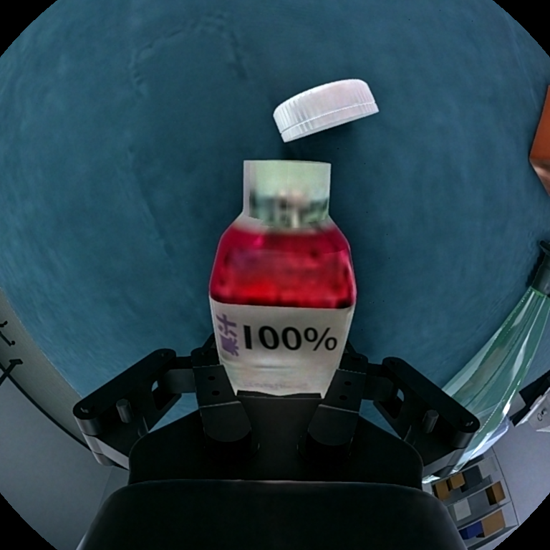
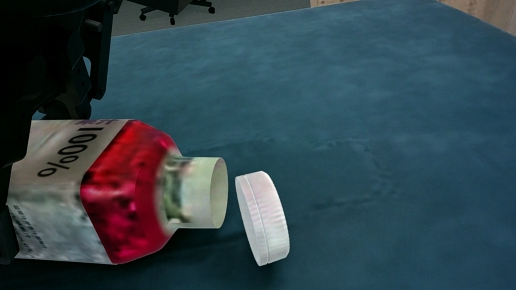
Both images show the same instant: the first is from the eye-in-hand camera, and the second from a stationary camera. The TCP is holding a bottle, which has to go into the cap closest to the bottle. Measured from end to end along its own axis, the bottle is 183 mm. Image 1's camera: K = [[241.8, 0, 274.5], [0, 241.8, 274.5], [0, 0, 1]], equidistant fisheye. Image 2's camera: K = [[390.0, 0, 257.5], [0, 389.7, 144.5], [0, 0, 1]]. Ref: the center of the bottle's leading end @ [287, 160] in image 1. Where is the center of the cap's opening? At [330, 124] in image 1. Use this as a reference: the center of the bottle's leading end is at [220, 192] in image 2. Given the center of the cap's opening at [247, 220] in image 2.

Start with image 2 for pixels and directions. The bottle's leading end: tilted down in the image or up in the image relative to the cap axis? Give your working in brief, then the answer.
Leading end at [220, 192]
50 mm back along its center line: [122, 190]
If it were straight, that would be at [112, 220]
The difference has a component of 28.6 px up in the image
At about 2.11 px/mm, that's 28.6 / 2.11 = 13.6 mm
Its rear end leans asin(13.6 / 50) = 16° that way, so its leading end points down in the image
Answer: down

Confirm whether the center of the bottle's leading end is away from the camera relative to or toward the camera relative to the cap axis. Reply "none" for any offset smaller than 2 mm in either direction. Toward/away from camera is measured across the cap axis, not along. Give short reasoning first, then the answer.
Image 2: leading end at [220, 192], cap at [247, 220]
Image 1: leading end at [287, 160], cap at [330, 124]
Let g be the gap along the axis, d the offset away from image 2's camera, and s the offset downward in image 2
s ≈ -15.3 mm
In image 2 it looks 9.0 mm out along the axis: 1.0 g + 0.1 d = 9.0
In image 1 it looks -20.6 mm across the axis (right is positive): -0.87 d + 0.5 s = -20.6
Solving: g = 7.5 mm, d = 14.9 mm
Answer: away

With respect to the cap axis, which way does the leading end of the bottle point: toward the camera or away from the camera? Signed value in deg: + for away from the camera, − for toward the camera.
-18
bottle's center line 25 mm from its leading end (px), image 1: [285, 220]
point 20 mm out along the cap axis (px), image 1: [347, 171]
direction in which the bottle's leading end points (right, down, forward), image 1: [0.02, -0.87, -0.49]
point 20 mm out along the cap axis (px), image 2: [202, 233]
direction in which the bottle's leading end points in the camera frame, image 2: [0.98, 0.00, -0.18]
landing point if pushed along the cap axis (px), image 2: [236, 188]
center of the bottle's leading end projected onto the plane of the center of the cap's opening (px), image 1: [279, 142]
